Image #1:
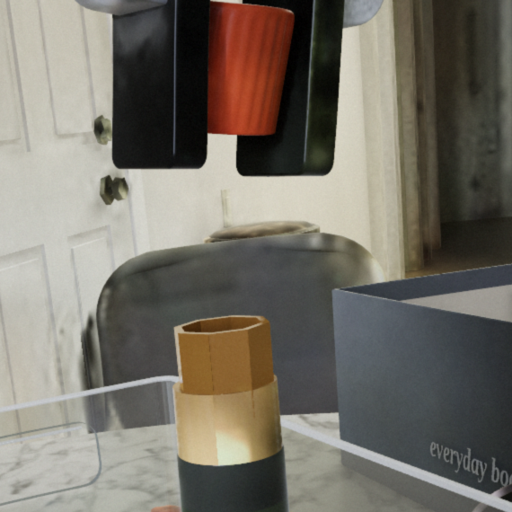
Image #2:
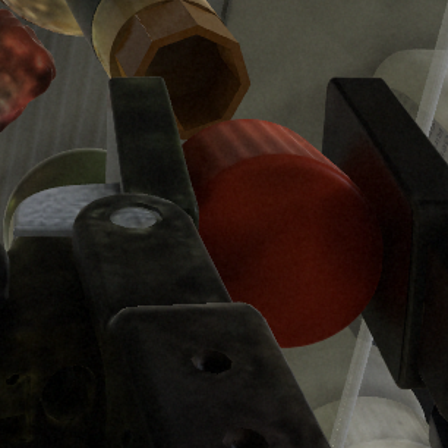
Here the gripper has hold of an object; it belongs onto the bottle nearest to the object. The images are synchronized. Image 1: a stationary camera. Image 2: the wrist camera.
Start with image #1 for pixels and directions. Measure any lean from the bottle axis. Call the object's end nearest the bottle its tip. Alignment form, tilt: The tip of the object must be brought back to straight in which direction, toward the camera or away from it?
The tip must be brought back 4° toward the camera.
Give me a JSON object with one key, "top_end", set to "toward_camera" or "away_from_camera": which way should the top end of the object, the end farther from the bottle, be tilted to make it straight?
{"top_end": "away_from_camera"}
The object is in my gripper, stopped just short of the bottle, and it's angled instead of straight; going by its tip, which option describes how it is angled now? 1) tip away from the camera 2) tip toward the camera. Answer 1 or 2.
1
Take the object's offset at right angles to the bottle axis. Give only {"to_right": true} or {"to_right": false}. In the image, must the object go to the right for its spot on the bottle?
{"to_right": false}
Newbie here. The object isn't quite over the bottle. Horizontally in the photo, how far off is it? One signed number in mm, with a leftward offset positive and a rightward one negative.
-1.4 mm
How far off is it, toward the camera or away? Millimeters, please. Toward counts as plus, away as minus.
-2.2 mm
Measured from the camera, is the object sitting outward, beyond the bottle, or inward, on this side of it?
Outward
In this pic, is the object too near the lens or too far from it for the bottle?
Too far
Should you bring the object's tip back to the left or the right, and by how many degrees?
The right, 11°
